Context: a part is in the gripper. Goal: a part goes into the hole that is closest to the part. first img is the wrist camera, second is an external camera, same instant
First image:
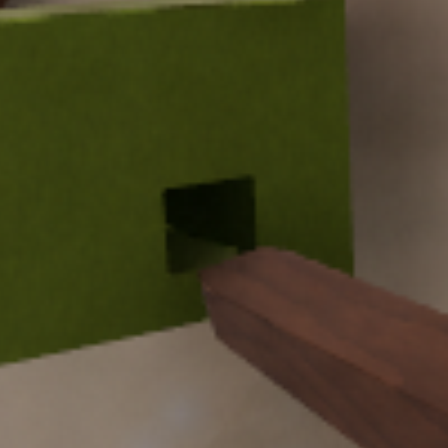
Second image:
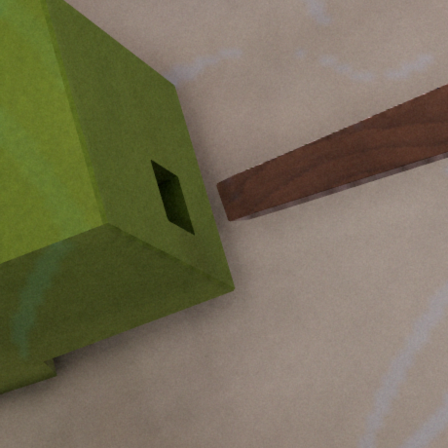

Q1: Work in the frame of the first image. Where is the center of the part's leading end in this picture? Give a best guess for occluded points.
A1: [234, 283]
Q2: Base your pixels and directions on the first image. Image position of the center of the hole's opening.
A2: [211, 224]
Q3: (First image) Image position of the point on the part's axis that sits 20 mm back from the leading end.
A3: [313, 329]
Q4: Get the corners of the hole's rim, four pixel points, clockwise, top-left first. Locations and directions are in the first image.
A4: [162, 189], [253, 175], [257, 258], [168, 275]
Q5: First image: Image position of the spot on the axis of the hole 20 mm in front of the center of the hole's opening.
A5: [297, 251]
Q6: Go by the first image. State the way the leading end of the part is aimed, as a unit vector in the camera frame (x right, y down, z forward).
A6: [-0.55, -0.20, 0.81]
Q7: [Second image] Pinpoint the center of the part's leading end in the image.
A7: [231, 202]
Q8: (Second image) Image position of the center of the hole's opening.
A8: [173, 197]
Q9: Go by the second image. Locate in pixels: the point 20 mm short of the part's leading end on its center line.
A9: [340, 161]
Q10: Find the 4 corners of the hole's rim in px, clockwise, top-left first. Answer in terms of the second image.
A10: [150, 158], [177, 176], [195, 235], [167, 220]
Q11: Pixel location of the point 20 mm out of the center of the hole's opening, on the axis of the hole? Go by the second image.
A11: [282, 156]
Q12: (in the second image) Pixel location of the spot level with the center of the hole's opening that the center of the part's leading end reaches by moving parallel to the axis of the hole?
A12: [175, 223]
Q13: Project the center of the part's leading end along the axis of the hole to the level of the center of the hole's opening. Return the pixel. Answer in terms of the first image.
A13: [194, 268]
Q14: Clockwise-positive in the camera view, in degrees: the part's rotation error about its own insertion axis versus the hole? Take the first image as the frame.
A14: -12°
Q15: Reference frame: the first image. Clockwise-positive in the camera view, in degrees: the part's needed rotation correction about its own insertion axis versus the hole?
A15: 12°
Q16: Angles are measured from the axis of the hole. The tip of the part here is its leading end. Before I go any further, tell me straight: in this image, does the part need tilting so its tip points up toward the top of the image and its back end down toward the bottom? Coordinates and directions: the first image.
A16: No
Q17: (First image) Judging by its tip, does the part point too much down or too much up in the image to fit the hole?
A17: up
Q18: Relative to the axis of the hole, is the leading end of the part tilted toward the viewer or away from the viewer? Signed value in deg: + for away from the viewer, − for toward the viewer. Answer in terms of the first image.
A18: 4
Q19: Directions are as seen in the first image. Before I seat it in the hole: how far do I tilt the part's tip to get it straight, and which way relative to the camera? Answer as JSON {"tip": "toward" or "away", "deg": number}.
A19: {"tip": "toward", "deg": 4}
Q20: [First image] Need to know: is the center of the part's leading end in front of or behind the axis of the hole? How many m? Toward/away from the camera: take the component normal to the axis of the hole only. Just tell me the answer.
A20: 0.0002 m in front
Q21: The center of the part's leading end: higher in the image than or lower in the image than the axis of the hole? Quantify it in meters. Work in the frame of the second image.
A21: 0.0041 m lower
